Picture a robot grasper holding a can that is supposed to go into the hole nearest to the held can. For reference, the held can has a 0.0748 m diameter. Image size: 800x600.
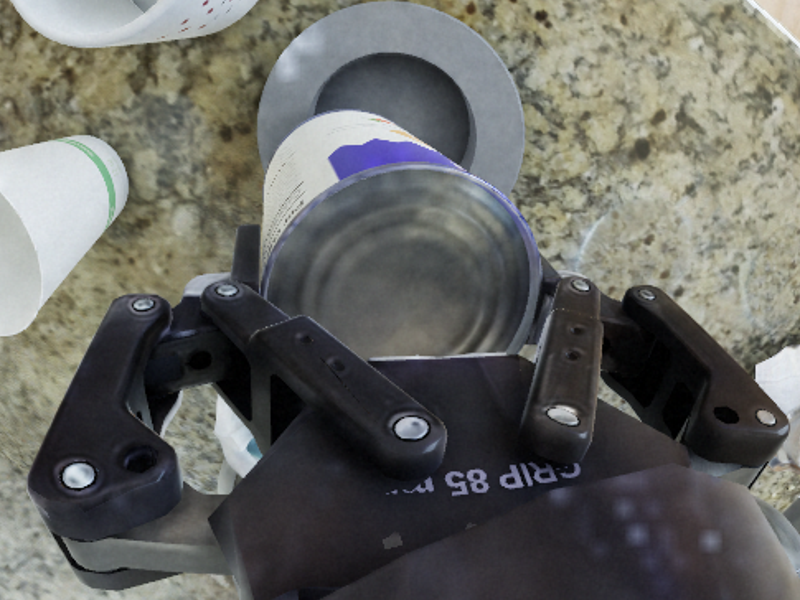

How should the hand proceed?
Swing the can's tail end 13° left and 3° down in the image, pivoting on its leading end. Shift the can 17.4 mm right and 21.9 mm up in the image. Then guide it straight in.
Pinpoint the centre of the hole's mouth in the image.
(390, 138)
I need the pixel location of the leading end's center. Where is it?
(347, 192)
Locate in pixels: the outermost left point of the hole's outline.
(304, 133)
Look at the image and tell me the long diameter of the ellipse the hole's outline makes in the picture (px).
172 px
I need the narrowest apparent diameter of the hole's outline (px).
166 px
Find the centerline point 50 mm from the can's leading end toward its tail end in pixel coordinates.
(367, 230)
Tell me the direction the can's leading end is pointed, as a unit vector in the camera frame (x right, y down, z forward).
[-0.04, -0.39, 0.92]
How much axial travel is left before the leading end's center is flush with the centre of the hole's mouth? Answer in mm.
Hard to tell from nearly end-on: roughly 6 to 32 mm. A look from the side would help.
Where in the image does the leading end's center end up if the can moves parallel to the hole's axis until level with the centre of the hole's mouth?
(351, 181)
